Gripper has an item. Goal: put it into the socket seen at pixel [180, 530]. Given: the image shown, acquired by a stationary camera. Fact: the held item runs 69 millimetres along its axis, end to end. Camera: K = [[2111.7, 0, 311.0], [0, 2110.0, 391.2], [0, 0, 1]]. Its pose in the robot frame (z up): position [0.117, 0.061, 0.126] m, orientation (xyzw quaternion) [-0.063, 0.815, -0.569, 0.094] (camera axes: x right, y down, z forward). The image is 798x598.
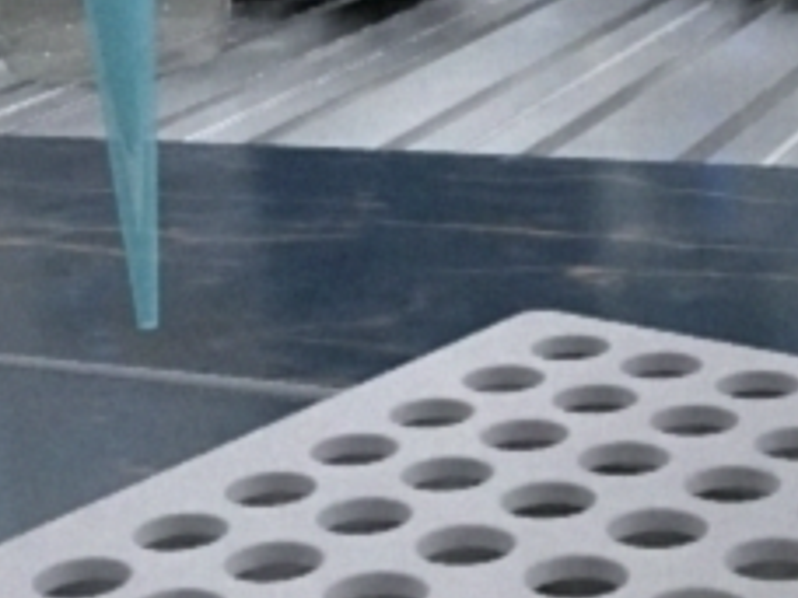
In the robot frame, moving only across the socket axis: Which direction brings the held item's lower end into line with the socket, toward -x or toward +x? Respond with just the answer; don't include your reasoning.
-x
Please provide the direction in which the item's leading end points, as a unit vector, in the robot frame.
[0.02, 0.01, -1.00]
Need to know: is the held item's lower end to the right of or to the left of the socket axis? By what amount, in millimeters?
0.7 mm left
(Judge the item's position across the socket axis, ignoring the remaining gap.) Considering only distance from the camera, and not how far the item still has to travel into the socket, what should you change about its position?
Move it closer to the camera
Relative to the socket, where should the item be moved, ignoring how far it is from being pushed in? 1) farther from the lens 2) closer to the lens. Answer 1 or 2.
2
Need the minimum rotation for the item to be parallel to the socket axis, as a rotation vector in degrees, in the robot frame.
[0, 1, 0]
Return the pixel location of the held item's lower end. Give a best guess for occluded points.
x=148, y=325
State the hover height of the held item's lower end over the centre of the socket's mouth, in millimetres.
15.2
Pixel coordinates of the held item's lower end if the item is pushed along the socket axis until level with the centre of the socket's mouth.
x=167, y=496
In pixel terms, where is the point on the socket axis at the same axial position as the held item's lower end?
x=160, y=353
